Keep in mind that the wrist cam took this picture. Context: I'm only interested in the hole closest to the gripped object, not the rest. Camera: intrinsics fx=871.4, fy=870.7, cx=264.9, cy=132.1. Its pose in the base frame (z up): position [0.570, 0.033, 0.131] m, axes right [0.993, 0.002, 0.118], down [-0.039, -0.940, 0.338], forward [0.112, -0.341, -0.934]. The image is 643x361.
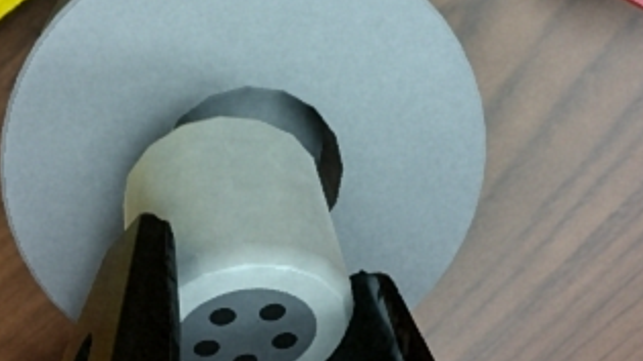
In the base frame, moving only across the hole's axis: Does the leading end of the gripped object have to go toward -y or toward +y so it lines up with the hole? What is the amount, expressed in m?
-y, 0.004 m

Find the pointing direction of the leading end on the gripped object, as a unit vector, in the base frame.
[-0.04, 0.33, -0.94]

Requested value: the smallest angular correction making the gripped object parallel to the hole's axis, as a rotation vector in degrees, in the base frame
[-19, -2, 0]

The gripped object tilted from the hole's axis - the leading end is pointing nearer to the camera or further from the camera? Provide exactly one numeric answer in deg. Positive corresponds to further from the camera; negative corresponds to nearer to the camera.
-19.2

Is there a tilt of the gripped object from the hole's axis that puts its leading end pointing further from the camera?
No

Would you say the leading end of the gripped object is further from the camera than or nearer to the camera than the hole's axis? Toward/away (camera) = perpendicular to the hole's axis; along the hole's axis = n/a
Nearer

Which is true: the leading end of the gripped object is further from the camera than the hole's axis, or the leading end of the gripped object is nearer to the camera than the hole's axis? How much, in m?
Nearer, 0.005 m

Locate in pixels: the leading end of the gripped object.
(220, 184)

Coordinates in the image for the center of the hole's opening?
(250, 176)

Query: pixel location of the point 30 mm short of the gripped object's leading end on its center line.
(246, 336)

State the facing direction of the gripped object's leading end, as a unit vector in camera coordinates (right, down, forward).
[-0.15, -0.63, 0.77]

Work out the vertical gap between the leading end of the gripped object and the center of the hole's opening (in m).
0.011 m

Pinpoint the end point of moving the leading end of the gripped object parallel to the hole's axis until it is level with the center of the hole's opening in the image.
(216, 158)

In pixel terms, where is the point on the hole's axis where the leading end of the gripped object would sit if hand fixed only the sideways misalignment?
(257, 202)
